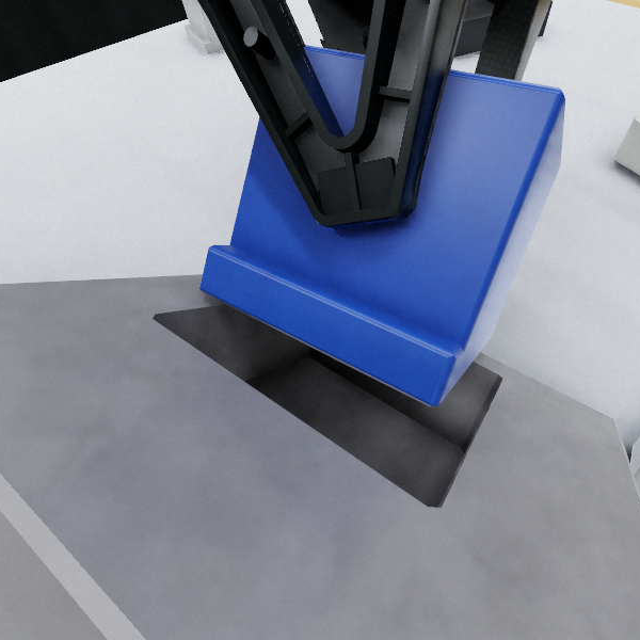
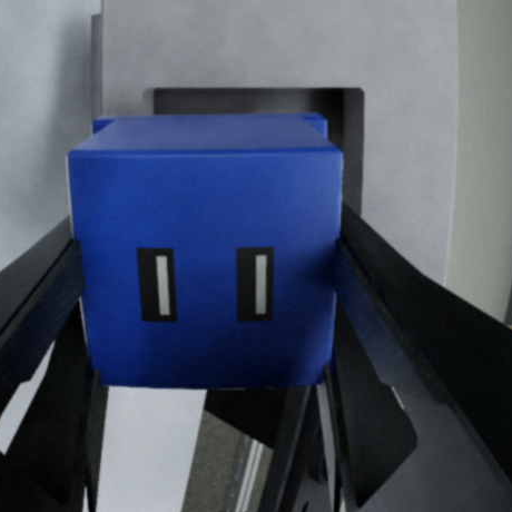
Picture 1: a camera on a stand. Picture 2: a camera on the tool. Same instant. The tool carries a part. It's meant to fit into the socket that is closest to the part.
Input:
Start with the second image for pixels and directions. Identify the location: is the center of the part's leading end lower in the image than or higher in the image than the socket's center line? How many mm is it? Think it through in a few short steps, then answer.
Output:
Leading end at (210, 205), socket at (254, 183)
Gap along the axis ≈ 2.5 mm
Pushed straight in, it lands at (211, 203)
Its miss has a component of 20.1 px down in the image
Scale that way ≈ 3.85 px/mm
Offset = 20.1 / 3.85 = 5.2 mm
Answer: 5.2 mm lower
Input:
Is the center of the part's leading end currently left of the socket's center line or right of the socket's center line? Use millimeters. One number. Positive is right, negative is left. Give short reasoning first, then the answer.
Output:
Leading end at (210, 205), socket at (254, 183)
Gap along the axis ≈ 2.5 mm
Pushed straight in, it lands at (211, 203)
Its miss has a component of 43.8 px left
Scale that way ≈ 3.98 px/mm
Offset = 43.8 / 3.98 = 11.0 mm
Answer: -11.0
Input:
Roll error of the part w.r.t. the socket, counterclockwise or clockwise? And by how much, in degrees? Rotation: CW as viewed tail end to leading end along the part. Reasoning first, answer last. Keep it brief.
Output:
Across its leading end, its midline runs from (103, 205) to (319, 202)
Matched to the socket, that would run from (103, 203) to (319, 204)
So it's rolled about 1° counterclockwise
Answer: 1 deg counterclockwise
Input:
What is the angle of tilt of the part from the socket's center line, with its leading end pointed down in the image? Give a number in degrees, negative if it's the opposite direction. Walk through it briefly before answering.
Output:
Leading end at (210, 205)
30 mm back along its center line: (207, 253)
If it were straight, that would be at (208, 244)
The difference has a component of 8.9 px down in the image
At about 4.9 px/mm, that's 8.9 / 4.9 = 1.8 mm
Its tail end leans asin(1.8 / 30) = 3° that way, so its leading end points up in the image
Answer: -3
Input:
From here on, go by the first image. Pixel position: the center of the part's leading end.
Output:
(368, 320)
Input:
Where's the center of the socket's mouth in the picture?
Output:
(362, 352)
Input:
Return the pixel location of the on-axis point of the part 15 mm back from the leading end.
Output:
(390, 253)
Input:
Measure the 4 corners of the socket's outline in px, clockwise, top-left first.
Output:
(147, 315), (332, 289), (503, 377), (438, 513)
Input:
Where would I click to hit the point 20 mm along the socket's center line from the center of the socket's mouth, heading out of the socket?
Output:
(402, 253)
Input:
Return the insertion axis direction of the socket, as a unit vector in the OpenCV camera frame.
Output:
[-0.34, 0.90, 0.26]
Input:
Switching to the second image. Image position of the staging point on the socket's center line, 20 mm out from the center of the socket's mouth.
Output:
(261, 202)
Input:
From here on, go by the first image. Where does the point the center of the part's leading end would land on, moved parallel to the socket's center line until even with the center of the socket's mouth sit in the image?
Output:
(364, 330)
